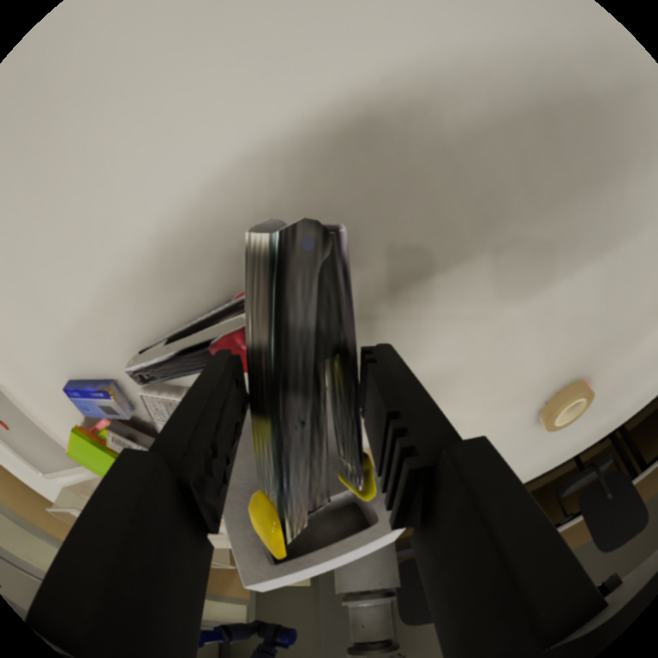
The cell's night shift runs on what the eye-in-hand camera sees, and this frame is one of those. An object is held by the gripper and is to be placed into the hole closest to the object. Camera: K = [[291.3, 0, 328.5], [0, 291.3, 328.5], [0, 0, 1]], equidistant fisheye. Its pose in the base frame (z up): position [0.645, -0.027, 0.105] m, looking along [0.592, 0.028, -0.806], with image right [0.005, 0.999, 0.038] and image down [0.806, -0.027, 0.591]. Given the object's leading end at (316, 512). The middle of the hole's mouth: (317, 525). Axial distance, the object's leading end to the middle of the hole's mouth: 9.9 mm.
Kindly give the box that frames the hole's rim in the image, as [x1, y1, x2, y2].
[253, 484, 382, 566]

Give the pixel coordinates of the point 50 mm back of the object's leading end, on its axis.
(307, 405)

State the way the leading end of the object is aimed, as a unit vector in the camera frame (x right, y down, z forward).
[0.02, 0.92, 0.39]

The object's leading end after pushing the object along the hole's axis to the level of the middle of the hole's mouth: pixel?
(317, 520)

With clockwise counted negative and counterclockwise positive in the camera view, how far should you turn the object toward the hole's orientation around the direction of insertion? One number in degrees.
-14°

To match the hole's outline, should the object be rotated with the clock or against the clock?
with

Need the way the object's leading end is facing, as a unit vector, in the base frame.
[0.97, 0.00, 0.23]

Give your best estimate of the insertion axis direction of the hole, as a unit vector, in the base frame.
[1.00, 0.00, 0.00]

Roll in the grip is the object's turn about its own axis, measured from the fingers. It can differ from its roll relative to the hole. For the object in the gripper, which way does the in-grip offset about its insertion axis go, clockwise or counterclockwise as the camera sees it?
counterclockwise

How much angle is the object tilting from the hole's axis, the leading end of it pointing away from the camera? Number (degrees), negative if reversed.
-13

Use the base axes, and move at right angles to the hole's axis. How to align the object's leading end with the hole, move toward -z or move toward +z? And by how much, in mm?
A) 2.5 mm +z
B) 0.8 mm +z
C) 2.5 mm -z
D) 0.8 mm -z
A

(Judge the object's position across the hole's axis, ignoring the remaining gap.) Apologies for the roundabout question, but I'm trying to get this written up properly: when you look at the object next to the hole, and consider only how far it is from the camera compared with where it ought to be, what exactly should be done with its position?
Move it closer to the camera

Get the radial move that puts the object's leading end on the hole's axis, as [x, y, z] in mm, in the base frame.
[0.0, 0.0, 2.5]
